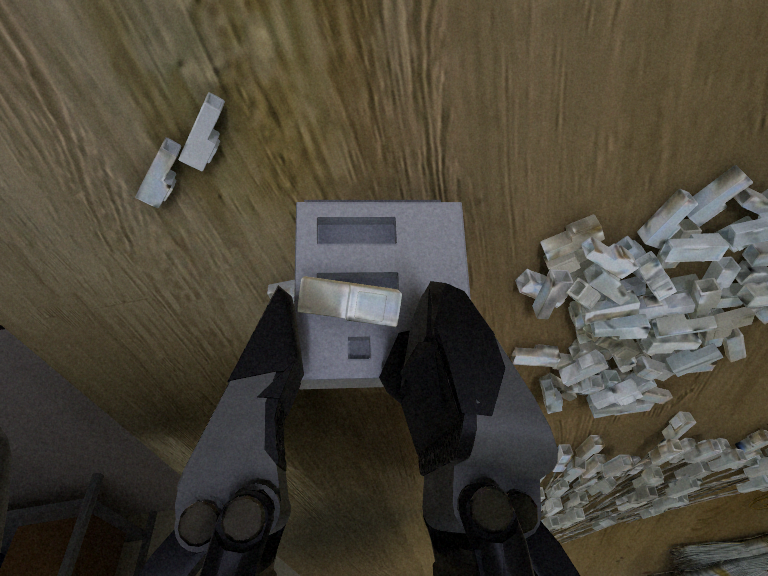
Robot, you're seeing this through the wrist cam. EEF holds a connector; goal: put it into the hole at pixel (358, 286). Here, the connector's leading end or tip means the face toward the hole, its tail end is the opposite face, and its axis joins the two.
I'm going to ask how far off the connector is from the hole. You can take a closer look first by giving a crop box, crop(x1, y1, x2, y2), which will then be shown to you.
crop(280, 220, 480, 420)
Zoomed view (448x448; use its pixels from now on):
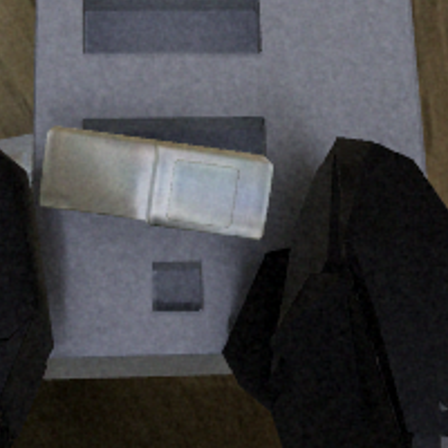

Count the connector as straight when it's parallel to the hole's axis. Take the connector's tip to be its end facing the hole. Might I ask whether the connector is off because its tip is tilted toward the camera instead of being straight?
No

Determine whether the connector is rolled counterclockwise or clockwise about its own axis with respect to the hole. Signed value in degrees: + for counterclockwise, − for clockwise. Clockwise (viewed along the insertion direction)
-9

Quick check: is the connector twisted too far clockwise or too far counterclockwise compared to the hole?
clockwise

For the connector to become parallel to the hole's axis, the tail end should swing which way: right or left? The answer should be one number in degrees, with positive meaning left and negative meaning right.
2

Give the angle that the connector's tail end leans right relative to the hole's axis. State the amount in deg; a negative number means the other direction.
2

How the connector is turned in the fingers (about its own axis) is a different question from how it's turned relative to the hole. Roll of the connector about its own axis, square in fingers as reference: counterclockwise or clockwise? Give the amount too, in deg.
Clockwise, 8°

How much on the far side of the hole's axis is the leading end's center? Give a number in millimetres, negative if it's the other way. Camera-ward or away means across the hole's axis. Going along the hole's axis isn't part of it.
-12

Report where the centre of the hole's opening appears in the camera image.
x=174, y=149

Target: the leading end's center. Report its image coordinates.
x=154, y=177

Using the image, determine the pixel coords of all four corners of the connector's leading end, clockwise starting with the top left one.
x=51, y=125, x=265, y=155, x=254, y=227, x=41, y=199

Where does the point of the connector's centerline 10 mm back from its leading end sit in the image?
x=155, y=187

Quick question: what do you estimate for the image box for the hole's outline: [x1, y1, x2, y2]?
[81, 116, 268, 183]

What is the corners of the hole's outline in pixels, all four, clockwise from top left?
x=81, y=118, x=264, y=116, x=268, y=181, x=81, y=183

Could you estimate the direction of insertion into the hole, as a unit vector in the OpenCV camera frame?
[-0.07, 0.30, 0.95]

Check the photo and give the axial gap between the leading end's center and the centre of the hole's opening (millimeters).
25 mm

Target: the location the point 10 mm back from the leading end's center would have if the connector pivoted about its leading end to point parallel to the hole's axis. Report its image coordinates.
x=155, y=151

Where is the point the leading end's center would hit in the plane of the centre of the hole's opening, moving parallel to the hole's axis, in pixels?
x=153, y=227
